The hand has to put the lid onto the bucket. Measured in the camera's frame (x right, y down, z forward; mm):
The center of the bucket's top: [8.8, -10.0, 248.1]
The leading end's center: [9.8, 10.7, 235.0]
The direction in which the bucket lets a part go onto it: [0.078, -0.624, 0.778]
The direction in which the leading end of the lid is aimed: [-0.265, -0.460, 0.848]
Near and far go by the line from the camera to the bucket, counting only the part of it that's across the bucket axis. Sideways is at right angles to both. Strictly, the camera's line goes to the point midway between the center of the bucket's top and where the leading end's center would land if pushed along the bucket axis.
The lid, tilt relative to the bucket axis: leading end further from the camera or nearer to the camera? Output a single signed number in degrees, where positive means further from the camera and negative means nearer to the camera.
11.3
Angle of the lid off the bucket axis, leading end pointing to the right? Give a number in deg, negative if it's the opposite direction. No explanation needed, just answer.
-19.4
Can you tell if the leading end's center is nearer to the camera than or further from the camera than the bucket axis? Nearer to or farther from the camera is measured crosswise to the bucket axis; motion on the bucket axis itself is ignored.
further
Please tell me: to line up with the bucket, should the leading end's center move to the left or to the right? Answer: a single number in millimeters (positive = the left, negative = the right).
3.1
